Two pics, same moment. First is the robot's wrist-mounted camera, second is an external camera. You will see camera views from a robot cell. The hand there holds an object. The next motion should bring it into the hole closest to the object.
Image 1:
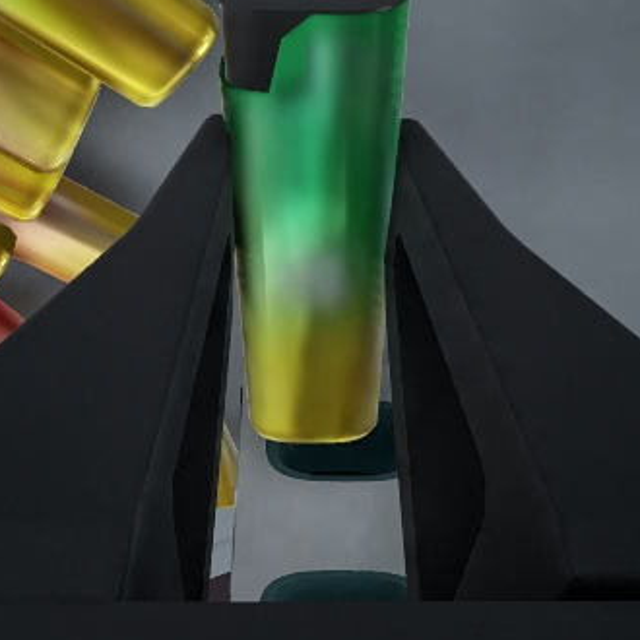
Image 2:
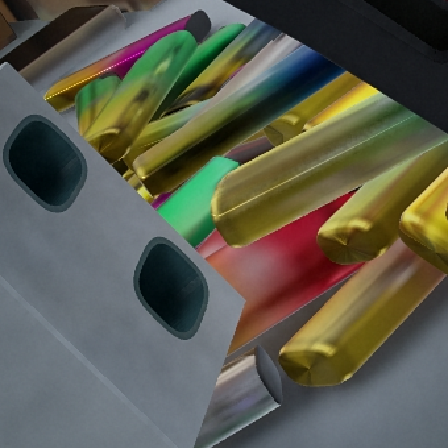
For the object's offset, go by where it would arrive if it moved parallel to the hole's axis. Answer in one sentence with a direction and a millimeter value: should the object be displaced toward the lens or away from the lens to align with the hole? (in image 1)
It should be displaced 2.9 mm away from the lens.
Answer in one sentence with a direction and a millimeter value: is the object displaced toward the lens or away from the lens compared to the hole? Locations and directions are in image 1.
It is displaced 2.9 mm toward the lens.
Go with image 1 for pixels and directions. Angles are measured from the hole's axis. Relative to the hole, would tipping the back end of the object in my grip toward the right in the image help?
Yes
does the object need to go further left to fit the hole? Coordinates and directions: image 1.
no
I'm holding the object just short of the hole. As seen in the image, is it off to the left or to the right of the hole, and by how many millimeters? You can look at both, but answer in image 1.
To the left, 5.5 mm
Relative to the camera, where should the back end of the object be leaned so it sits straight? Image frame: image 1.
Toward the camera
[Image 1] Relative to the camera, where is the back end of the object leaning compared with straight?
Away from the camera
